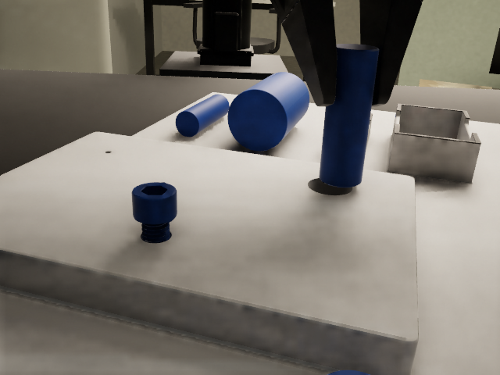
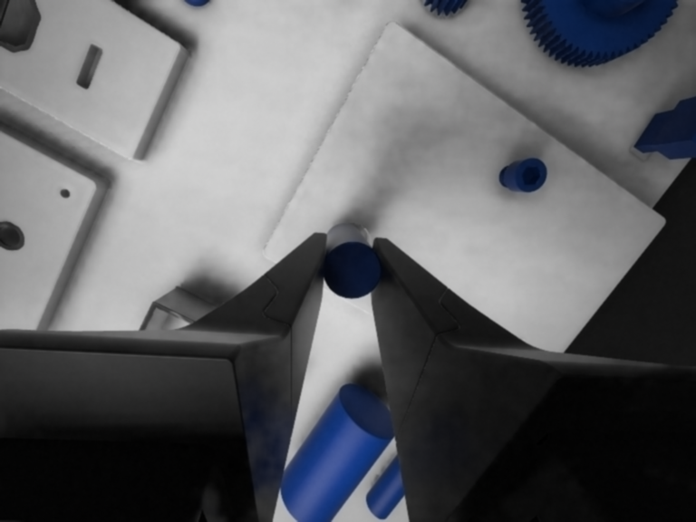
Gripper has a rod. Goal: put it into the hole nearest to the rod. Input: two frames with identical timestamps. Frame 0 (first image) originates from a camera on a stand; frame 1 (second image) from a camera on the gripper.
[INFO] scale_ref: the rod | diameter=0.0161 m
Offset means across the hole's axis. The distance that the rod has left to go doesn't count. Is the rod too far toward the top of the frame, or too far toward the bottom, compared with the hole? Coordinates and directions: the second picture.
Too far toward the top
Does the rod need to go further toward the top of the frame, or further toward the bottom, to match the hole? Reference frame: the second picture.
Further toward the bottom
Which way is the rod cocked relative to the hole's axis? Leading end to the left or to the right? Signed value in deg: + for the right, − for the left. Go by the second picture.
-1
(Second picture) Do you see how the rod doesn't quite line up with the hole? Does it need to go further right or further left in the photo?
It needs to go further right.
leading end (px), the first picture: (340, 179)
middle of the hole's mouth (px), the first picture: (329, 185)
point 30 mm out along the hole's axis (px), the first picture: (338, 109)
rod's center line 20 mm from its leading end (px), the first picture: (345, 129)
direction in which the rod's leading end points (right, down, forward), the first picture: [-0.03, 0.92, 0.40]
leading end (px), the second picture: (343, 241)
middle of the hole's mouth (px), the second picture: (351, 242)
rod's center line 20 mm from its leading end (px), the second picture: (346, 250)
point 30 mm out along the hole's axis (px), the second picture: (357, 257)
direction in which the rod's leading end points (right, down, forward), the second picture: [-0.06, -0.22, 0.97]
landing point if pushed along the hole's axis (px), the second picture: (343, 240)
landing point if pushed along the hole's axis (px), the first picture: (339, 186)
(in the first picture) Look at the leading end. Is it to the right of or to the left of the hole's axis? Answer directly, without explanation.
right
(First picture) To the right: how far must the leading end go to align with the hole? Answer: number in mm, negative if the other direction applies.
-3.5
